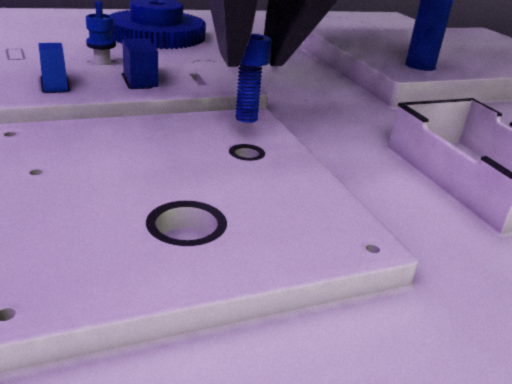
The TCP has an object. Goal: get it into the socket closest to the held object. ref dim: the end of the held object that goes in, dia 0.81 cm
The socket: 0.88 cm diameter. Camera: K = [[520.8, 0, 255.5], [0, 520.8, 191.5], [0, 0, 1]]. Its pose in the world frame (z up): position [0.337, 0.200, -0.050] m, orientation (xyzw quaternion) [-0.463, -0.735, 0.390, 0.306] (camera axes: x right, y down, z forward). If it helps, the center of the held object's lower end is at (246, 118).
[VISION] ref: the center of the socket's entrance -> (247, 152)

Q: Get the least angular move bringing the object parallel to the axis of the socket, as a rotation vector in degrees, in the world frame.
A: [-1, 2, 0]
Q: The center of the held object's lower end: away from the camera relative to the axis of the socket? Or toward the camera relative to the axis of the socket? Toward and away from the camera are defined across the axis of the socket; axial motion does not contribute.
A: away
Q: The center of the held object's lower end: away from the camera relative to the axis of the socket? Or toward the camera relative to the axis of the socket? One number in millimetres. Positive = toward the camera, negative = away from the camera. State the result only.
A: -6
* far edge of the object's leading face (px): (246, 114)
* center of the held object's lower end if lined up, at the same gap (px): (249, 125)
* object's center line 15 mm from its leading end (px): (249, 77)
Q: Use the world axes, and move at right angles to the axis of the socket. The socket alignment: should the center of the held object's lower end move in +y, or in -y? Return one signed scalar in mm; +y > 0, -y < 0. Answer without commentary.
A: 3
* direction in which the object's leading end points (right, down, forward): [-0.08, 0.88, 0.47]
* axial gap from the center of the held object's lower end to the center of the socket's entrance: 10 mm
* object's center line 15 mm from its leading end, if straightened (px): (250, 77)
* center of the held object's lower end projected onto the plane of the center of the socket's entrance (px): (244, 144)
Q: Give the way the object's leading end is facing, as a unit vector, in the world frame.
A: [0.04, 0.02, -1.00]
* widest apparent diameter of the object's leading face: 23 px
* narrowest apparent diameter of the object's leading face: 8 px
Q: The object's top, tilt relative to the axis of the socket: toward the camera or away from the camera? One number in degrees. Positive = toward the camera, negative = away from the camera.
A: -2
